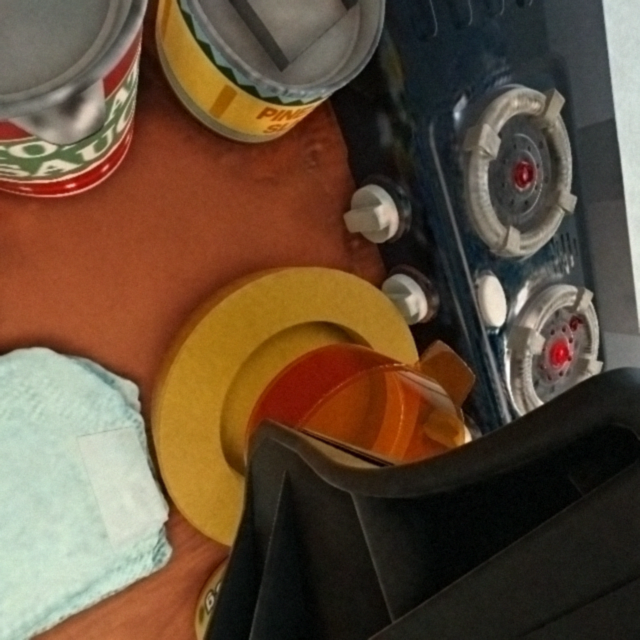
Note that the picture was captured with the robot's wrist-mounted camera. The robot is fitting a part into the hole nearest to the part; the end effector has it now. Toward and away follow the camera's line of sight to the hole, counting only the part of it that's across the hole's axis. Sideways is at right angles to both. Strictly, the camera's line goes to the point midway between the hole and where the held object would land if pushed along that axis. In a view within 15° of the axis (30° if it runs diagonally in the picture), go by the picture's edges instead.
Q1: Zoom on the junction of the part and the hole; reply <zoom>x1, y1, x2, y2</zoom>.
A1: <zoom>150, 250, 520, 620</zoom>
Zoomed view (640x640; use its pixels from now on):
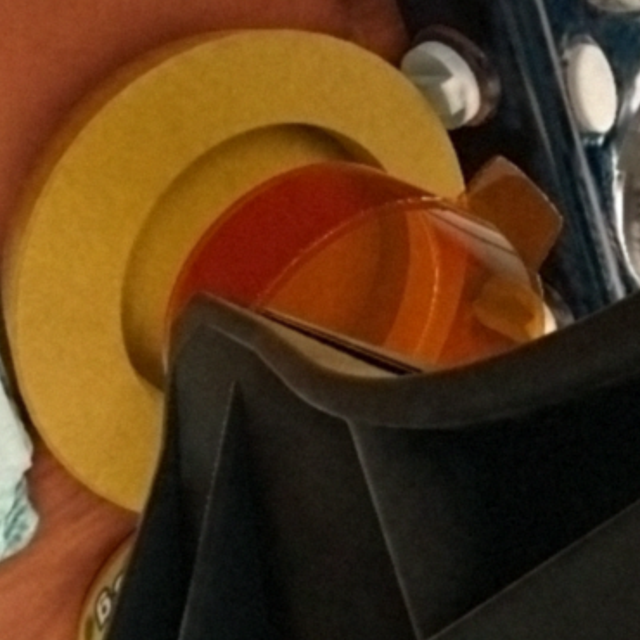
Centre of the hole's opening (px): (282, 281)
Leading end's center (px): (314, 311)
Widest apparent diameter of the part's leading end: 319 px
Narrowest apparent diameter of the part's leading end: 244 px
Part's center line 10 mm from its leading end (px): (333, 329)
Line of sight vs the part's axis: 40.6°
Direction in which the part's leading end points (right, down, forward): [-0.45, -0.21, 0.87]
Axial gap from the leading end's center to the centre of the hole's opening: 9 mm
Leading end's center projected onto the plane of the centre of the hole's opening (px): (298, 298)
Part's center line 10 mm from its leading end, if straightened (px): (334, 326)

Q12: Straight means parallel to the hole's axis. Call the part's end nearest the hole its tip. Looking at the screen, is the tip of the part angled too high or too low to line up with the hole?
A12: Too high

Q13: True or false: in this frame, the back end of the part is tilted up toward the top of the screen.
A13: False

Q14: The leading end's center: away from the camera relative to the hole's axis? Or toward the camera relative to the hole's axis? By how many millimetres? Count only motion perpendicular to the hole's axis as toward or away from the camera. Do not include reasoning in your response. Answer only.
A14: Away, 8 mm
